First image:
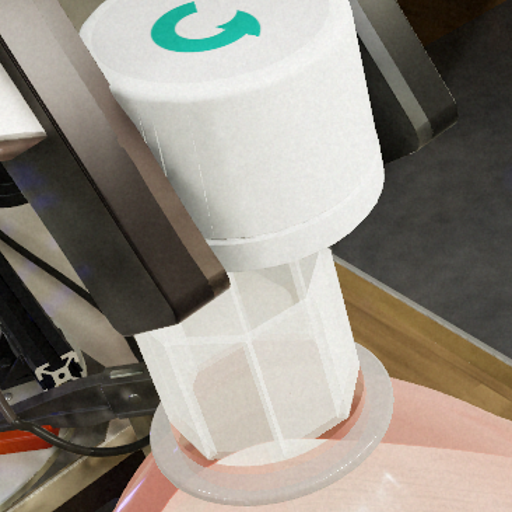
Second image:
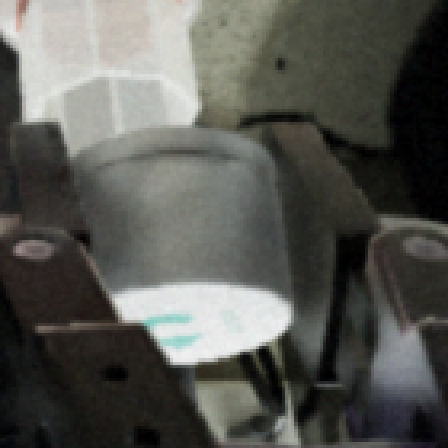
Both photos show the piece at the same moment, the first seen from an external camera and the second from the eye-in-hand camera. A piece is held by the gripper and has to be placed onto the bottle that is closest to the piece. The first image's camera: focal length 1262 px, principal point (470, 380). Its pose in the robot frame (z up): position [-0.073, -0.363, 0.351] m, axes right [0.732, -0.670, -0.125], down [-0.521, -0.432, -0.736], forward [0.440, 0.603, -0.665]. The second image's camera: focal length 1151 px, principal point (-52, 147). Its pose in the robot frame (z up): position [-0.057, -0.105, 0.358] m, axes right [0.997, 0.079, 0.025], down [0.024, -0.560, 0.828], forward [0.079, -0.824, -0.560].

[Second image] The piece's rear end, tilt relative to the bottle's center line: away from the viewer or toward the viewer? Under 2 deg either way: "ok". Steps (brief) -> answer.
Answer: Leading end at (164, 178)
20 mm back along its center line: (179, 307)
If it were straight, that would be at (183, 303)
The difference has a component of 3.9 px away from the viewer
At about 3.2 px/mm, that's 3.9 / 3.2 = 1.2 mm
Its rear end leans asin(1.2 / 20) = 3° that way, so its leading end points toward the viewer
So: Away

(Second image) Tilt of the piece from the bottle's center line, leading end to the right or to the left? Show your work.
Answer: Leading end at (164, 178)
20 mm back along its center line: (179, 307)
If it were straight, that would be at (183, 303)
The difference has a component of 4.7 px to the left
At about 7.49 px/mm, that's 4.7 / 7.49 = 0.6 mm
Its rear end leans asin(0.6 / 20) = 2° that way, so its leading end points to the right
So: Right

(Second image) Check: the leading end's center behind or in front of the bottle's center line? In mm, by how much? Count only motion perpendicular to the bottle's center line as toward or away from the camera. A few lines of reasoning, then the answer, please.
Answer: The second image: leading end at (164, 178), bottle at (111, 122)
The first image: leading end at (255, 189), bottle at (227, 278)
Let g be the gap along the axis, d the offset away from the second image's camera, and s the offset to the right in the second image
s ≈ 6.5 mm
In the second image it looks 9.1 mm out along the axis: 0.82 g + 0.57 d - 0.01 s = 9.1
In the first image it looks 9.3 mm out along the axis: 0.82 g - 0.43 d + 0.37 s = 9.3
Solving: g = 9.6 mm, d = 2.3 mm
So: Behind, 2.3 mm

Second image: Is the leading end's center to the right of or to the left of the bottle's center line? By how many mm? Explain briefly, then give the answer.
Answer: Leading end at (164, 178), bottle at (111, 122)
Gap along the axis ≈ 9.6 mm
Pushed straight on, it lands at (156, 124)
Its miss has a component of 44.1 px to the right
Scale that way ≈ 6.78 px/mm
Offset = 44.1 / 6.78 = 6.5 mm
So: Right, 6.5 mm
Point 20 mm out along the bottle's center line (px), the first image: (183, 139)
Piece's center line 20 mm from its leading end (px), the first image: (217, 43)
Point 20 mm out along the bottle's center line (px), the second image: (126, 239)
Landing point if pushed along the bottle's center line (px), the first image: (273, 253)

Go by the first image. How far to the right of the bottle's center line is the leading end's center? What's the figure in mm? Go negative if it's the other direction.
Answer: 6.3

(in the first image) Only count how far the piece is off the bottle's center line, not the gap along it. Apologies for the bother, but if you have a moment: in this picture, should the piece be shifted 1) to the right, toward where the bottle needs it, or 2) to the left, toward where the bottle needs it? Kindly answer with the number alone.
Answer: 2
